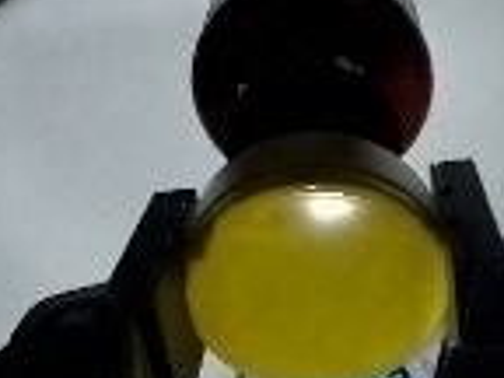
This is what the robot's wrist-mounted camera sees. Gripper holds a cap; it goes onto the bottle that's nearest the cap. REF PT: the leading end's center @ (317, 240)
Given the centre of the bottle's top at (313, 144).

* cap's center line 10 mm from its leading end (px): (317, 278)
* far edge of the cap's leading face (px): (316, 334)
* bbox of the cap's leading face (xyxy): [192, 131, 439, 334]
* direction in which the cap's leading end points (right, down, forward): [-0.06, -0.54, 0.84]
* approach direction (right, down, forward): [-0.05, -0.52, 0.85]
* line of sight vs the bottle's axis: 28 degrees
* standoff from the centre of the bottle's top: 24.7 mm
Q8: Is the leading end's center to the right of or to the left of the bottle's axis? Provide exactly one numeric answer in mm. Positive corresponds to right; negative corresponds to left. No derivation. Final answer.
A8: 0.6
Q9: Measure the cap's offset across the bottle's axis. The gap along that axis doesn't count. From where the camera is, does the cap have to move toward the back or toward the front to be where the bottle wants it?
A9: front
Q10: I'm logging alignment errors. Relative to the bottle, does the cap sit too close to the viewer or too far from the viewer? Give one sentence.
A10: It sits too far from the viewer.
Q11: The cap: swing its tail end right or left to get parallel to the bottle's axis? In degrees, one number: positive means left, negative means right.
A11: 0
